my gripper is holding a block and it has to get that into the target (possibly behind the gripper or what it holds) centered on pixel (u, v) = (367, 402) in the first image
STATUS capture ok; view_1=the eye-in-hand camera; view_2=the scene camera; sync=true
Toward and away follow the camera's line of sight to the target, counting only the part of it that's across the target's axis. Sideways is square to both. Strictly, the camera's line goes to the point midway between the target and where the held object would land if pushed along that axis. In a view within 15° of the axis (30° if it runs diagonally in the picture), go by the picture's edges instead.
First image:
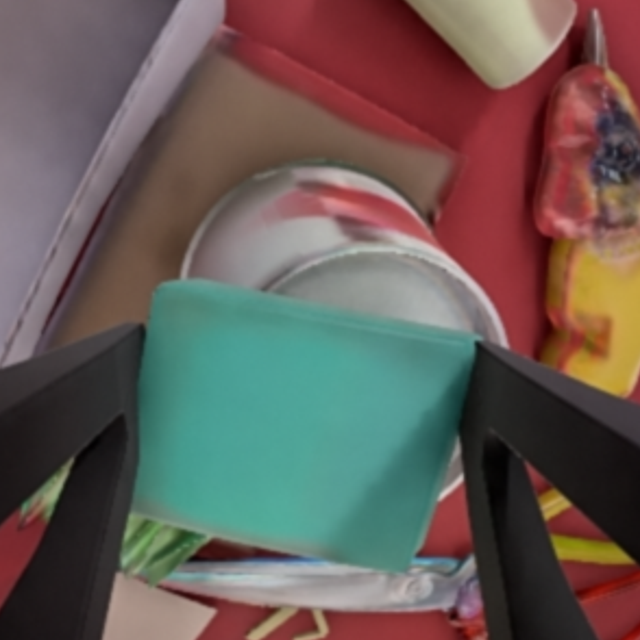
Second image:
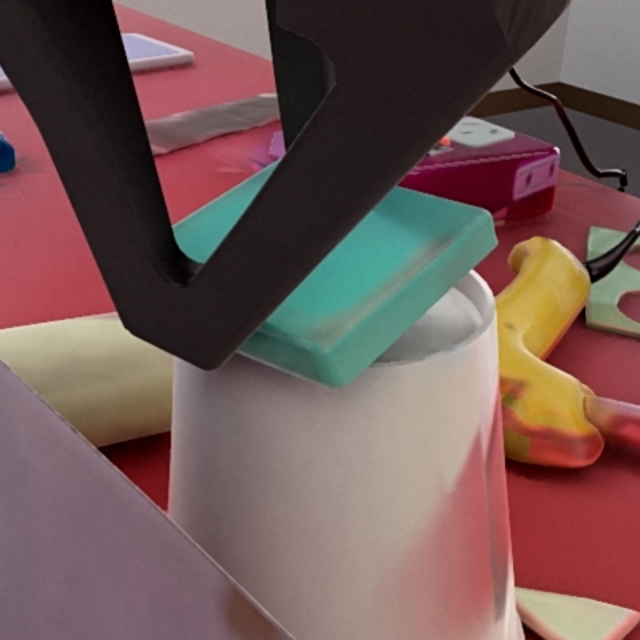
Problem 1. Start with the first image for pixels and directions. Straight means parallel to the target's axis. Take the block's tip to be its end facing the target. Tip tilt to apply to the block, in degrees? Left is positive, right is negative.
+8°

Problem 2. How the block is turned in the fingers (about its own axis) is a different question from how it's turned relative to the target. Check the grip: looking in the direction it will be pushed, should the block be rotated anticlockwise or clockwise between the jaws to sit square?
It should be rotated anticlockwise between the jaws.

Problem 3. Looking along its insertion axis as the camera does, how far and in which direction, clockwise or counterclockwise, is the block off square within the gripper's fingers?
It's 9° clockwise off square in the fingers.

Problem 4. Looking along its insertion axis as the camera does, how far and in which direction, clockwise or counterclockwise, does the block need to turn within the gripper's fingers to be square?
It needs to turn 9° counterclockwise in the fingers.

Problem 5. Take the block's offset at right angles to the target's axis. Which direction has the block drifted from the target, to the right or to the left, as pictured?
It has drifted to the left.

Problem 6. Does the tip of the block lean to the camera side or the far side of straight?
It leans to the far side, by 5°.
